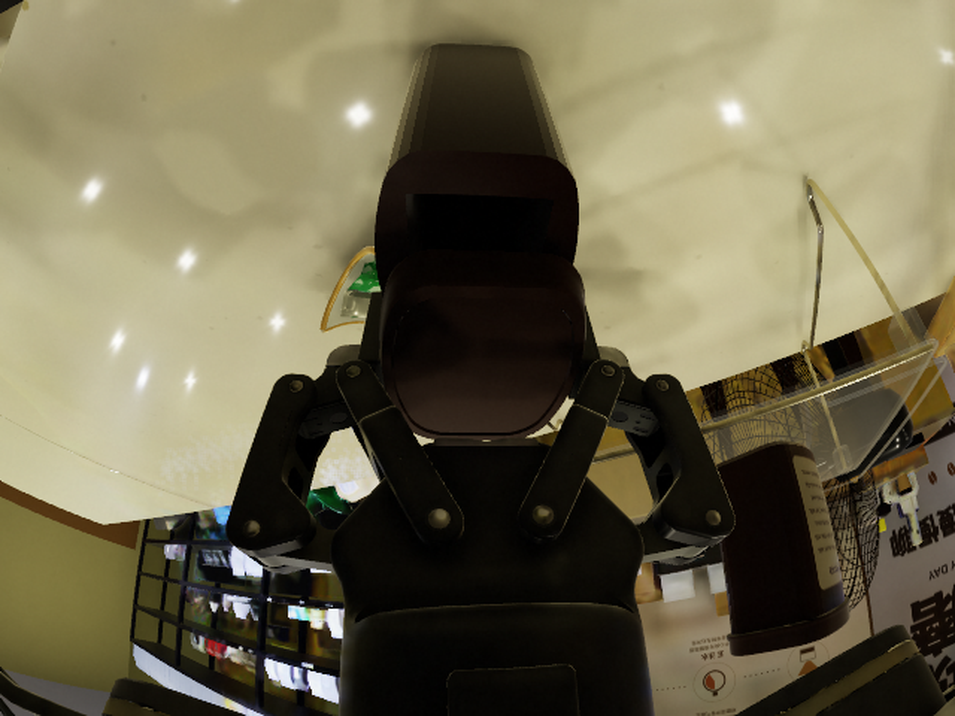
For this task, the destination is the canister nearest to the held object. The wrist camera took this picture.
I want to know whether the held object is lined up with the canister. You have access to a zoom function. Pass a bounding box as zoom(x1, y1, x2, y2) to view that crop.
zoom(260, 10, 750, 500)
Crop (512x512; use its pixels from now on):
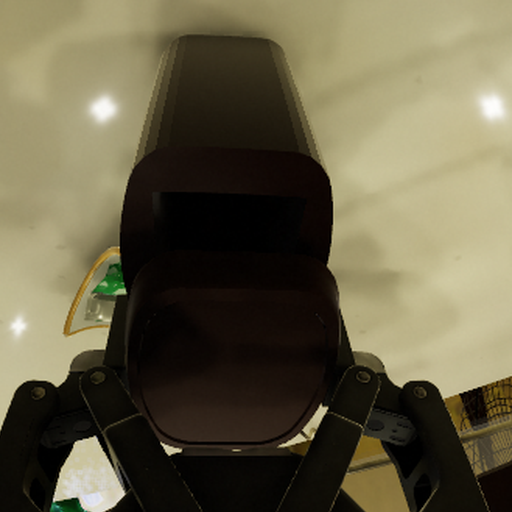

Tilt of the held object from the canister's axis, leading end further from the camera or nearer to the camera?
Further

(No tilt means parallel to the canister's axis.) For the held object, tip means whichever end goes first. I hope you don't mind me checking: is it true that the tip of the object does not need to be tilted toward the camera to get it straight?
No

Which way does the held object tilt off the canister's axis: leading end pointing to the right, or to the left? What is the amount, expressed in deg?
Left, 1°

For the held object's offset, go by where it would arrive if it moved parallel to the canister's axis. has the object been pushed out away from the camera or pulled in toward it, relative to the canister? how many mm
pushed out away from the camera, 29 mm

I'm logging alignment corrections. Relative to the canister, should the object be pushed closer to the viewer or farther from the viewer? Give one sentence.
It should be pushed closer to the viewer.

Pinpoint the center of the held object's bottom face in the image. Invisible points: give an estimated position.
[229, 358]

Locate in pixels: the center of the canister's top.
[223, 273]

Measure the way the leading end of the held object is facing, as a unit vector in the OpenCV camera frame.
[-0.03, -0.81, 0.59]

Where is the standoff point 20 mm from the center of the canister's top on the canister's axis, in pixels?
[224, 323]

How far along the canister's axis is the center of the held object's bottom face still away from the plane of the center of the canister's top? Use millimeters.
13 mm

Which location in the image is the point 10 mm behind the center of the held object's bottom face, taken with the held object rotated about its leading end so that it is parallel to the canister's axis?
[229, 383]

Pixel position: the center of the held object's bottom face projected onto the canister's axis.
[224, 305]

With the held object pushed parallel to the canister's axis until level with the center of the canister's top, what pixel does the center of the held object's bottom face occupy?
[228, 328]

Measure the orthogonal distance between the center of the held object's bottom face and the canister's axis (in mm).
29 mm

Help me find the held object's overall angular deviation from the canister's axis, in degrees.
3°
